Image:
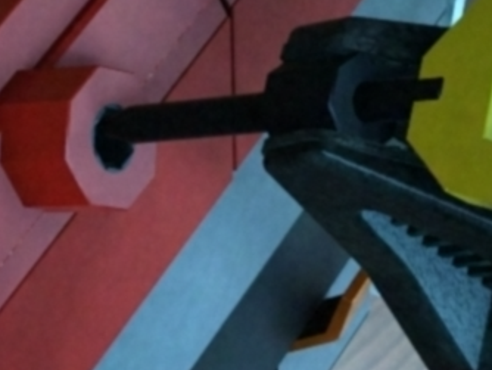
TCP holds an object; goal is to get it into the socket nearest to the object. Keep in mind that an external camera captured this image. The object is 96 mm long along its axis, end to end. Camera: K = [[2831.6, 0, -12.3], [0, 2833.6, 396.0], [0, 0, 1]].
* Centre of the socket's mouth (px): [113, 138]
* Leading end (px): [107, 127]
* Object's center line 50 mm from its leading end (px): [345, 104]
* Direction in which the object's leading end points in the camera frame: [-0.64, -0.01, 0.77]
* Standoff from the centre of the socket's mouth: 2 mm
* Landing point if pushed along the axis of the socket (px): [96, 127]
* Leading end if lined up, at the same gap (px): [124, 138]
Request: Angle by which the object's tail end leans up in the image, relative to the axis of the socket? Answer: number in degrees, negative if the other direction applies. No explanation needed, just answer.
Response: 2
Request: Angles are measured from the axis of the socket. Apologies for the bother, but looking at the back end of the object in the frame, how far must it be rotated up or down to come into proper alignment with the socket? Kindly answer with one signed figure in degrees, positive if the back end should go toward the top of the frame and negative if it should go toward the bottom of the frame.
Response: -2°
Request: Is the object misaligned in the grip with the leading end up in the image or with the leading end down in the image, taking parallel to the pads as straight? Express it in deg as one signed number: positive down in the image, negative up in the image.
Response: 0
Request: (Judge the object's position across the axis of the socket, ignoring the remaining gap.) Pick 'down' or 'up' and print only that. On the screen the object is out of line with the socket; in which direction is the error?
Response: up
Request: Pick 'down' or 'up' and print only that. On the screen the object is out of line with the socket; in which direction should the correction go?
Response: down
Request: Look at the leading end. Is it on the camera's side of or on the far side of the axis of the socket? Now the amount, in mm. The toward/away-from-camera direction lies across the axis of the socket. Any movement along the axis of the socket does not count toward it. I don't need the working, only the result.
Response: Camera's side, 4 mm
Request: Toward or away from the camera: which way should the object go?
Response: Away from the camera
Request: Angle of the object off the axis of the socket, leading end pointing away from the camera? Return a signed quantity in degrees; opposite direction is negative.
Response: 8
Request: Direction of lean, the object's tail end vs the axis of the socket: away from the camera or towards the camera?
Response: Towards
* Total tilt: 8 degrees
